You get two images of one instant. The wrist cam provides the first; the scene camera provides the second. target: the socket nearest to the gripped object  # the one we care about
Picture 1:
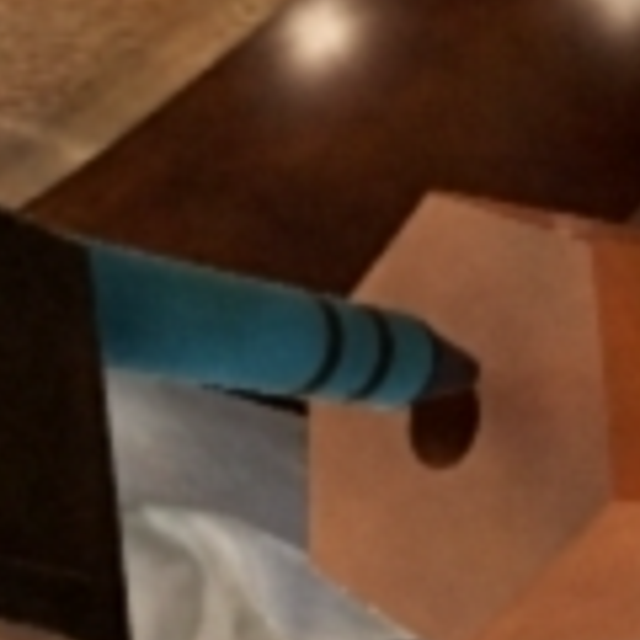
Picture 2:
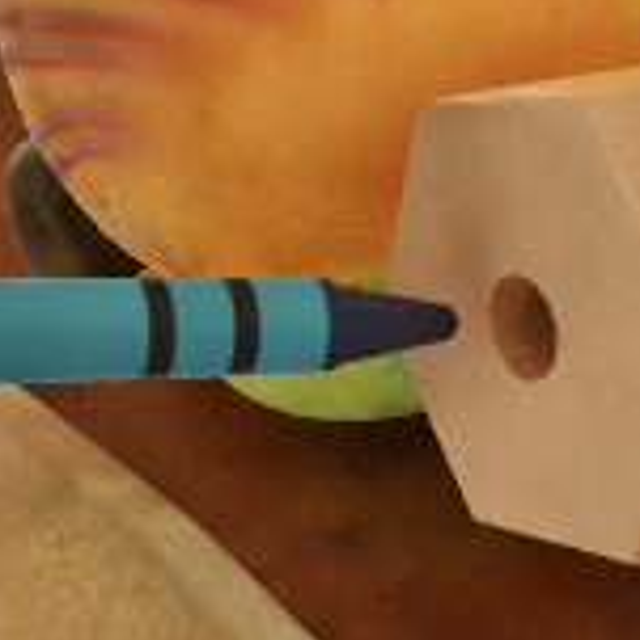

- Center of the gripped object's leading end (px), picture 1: [469, 372]
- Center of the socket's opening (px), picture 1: [443, 419]
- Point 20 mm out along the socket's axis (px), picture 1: [262, 402]
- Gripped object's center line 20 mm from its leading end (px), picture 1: [335, 350]
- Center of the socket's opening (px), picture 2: [522, 328]
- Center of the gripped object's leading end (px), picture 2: [455, 322]
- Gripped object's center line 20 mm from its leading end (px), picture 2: [219, 326]
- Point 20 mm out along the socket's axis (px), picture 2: [311, 385]
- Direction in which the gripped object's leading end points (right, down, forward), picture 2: [0.88, -0.03, 0.47]
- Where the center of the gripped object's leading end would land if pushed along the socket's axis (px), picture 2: [476, 317]
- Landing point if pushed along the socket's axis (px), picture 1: [487, 374]
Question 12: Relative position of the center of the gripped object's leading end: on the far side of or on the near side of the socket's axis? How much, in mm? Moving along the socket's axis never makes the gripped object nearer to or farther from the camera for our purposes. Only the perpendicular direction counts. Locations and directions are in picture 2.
6 mm to the far side
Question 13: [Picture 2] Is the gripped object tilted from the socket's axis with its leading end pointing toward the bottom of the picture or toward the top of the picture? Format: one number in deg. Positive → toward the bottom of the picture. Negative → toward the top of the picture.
12
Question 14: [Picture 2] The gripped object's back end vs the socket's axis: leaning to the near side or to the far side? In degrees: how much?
9° to the far side
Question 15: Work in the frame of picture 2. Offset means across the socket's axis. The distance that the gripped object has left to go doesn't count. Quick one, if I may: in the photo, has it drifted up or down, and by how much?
Up, 2 mm
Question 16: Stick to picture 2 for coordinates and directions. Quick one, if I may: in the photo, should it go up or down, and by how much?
Down, 2 mm
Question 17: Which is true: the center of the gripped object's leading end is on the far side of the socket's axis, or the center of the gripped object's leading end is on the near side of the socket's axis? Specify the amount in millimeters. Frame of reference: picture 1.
5 mm to the near side
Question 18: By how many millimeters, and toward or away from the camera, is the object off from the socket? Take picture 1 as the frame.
5 mm toward the camera.
